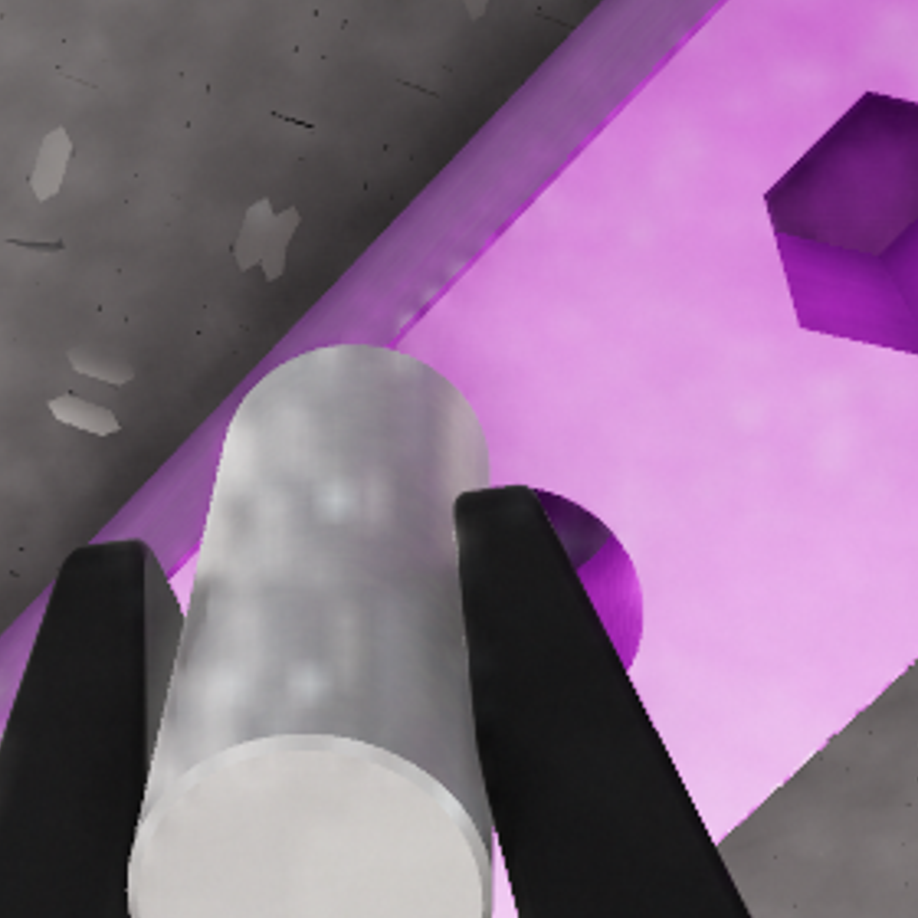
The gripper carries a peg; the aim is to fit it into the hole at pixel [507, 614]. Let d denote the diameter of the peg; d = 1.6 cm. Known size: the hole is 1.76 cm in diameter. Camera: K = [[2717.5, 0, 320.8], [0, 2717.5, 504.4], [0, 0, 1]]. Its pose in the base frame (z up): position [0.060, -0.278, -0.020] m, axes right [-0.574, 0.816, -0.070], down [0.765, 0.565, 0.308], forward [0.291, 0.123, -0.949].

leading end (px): (356, 467)
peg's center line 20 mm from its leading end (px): (340, 612)
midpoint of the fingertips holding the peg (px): (286, 554)
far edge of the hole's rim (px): (494, 738)
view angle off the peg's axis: 23°
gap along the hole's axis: 11 mm
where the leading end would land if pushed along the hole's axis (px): (366, 417)
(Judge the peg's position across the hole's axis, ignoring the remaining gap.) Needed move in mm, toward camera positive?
-12 mm
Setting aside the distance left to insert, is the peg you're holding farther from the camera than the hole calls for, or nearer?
Nearer
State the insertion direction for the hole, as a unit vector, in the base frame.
[0.00, 0.00, -1.00]
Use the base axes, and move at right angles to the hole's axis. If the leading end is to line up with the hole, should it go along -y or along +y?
+y
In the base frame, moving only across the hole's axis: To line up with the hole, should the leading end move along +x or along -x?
+x
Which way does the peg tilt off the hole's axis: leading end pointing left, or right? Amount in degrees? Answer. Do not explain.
1° left
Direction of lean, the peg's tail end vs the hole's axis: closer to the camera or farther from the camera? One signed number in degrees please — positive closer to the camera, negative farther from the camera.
-5
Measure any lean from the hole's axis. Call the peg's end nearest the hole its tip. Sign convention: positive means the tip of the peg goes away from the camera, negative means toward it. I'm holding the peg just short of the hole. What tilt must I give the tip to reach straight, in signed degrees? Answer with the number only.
5
